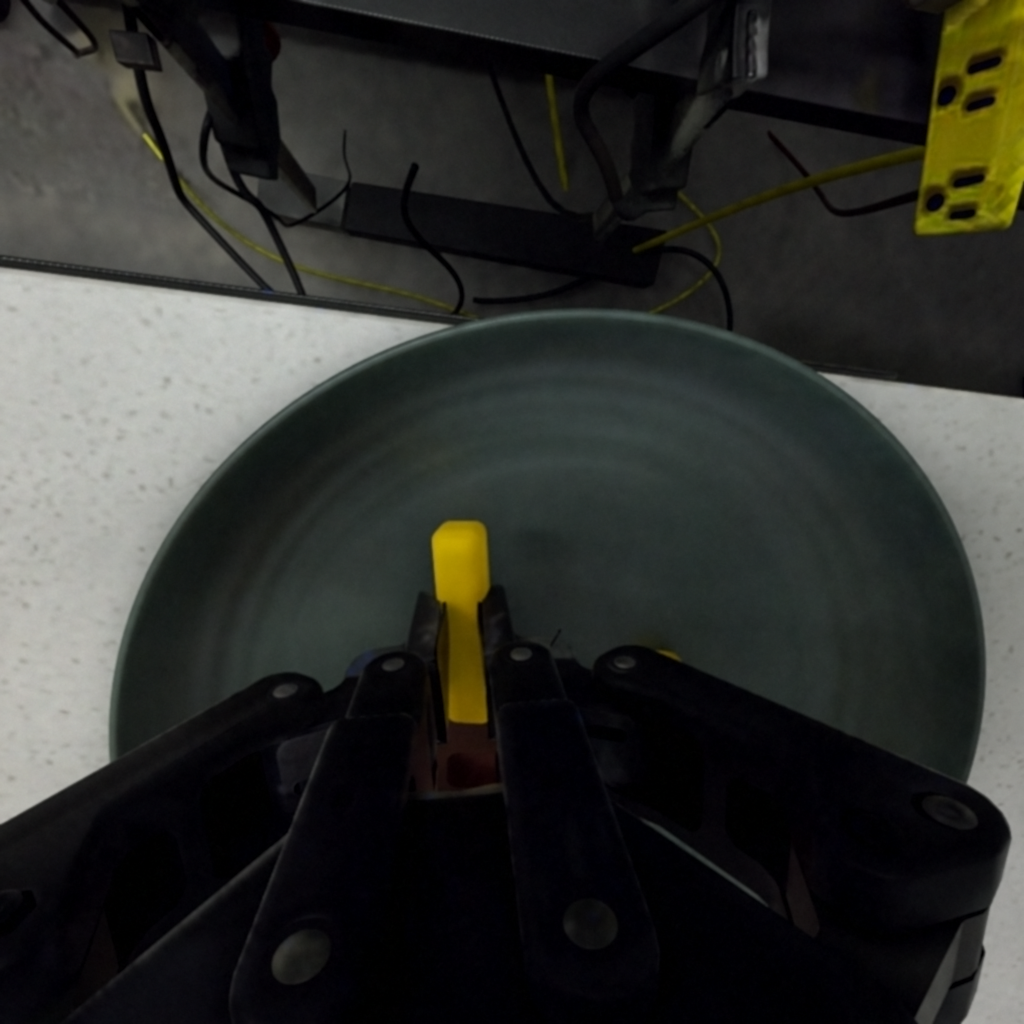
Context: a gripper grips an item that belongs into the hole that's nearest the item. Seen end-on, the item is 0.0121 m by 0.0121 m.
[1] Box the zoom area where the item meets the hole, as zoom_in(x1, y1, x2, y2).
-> zoom_in(260, 550, 590, 880)
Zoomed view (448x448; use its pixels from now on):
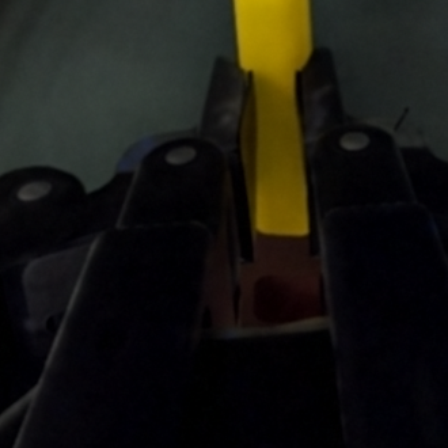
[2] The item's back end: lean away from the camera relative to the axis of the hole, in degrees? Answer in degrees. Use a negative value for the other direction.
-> -1.9
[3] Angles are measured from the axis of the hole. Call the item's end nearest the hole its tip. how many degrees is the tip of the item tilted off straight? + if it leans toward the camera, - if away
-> -1.9°
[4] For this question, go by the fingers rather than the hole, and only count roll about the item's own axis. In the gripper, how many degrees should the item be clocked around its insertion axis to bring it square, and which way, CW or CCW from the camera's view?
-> 13.1° CCW
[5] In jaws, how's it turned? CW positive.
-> +13.1°
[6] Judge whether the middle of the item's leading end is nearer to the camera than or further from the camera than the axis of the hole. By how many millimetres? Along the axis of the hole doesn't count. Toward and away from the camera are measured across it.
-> Further, 5.3 mm
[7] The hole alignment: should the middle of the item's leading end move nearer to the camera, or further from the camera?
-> Nearer
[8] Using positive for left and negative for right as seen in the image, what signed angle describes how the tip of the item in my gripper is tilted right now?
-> -5.8°
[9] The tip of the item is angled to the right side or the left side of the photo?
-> It is angled to the right side.
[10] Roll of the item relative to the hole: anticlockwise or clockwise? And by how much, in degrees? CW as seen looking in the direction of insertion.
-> Clockwise, 13.6 deg
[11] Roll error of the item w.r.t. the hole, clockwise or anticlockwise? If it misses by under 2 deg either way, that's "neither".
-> Clockwise
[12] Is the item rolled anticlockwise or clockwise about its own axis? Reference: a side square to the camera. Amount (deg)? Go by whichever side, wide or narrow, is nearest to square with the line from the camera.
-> Clockwise, 14.6 deg
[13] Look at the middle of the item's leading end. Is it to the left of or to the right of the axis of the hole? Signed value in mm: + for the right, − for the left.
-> -0.9
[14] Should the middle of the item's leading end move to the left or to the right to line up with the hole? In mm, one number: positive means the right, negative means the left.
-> 0.9
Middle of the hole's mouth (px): (289, 297)
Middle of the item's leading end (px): (288, 222)
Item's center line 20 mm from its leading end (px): (281, 130)
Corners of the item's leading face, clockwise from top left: (267, 204), (321, 206), (311, 241), (253, 238)
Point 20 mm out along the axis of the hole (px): (293, 205)
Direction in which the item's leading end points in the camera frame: [0.04, 0.96, 0.26]
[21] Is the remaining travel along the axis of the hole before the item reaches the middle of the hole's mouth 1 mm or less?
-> No
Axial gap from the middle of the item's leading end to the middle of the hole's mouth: 13.1 mm
